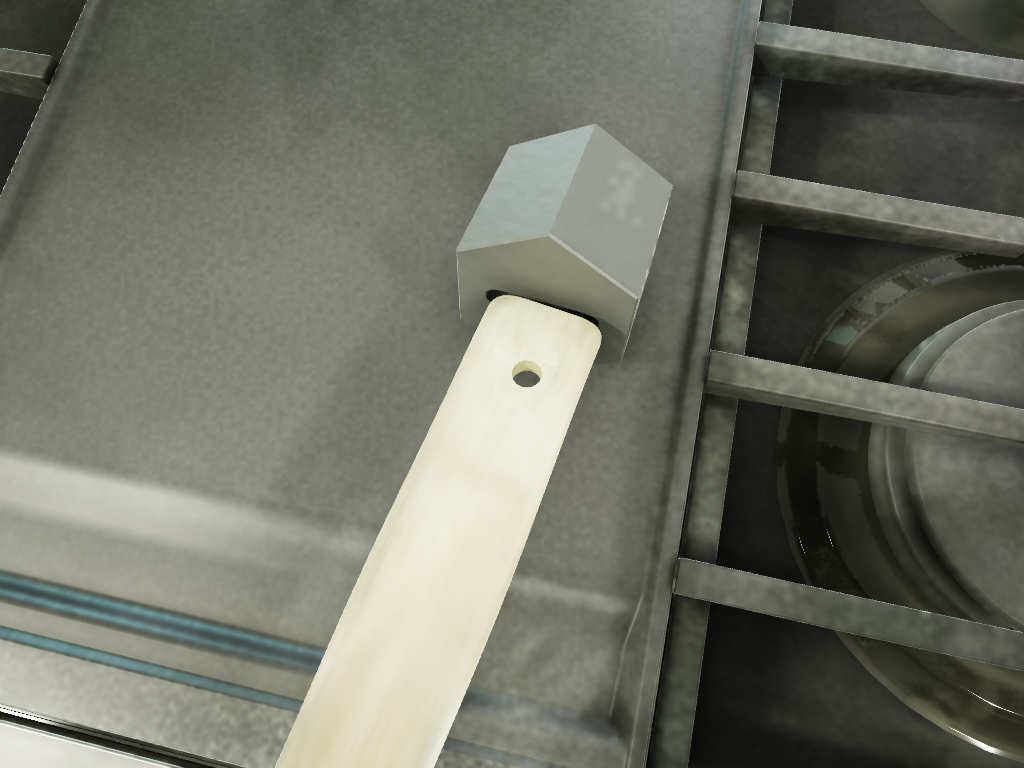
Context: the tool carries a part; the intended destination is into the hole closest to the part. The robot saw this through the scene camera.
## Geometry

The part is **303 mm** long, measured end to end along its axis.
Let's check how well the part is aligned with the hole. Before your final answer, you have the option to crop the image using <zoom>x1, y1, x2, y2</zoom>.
<zoom>280, 218, 830, 768</zoom>
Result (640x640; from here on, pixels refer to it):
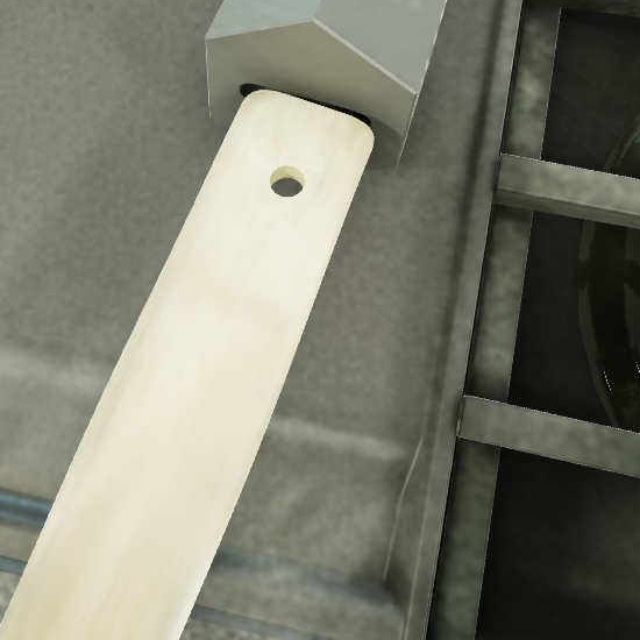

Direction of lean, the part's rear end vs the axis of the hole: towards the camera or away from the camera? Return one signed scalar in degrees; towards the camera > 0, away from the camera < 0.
-7

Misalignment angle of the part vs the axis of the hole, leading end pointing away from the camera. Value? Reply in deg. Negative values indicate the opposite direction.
-7

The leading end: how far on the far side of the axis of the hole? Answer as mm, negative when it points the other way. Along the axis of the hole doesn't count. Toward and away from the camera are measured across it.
-4.1

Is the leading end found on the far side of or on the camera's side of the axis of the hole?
Camera's side

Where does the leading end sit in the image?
(313,109)

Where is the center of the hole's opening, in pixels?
(304,106)

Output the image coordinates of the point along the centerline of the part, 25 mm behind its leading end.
(265,219)

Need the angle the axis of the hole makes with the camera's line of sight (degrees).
52

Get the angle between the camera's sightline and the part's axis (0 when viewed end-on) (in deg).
59

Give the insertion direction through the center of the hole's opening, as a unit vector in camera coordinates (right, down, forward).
[0.31, -0.79, 0.53]

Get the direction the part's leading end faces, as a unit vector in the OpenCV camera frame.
[0.36, -0.83, 0.42]

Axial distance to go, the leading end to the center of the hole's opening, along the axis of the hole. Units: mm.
3.1 mm

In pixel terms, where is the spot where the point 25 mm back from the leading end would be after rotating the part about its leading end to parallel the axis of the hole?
(272,213)

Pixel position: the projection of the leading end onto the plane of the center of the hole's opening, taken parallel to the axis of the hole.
(317,98)
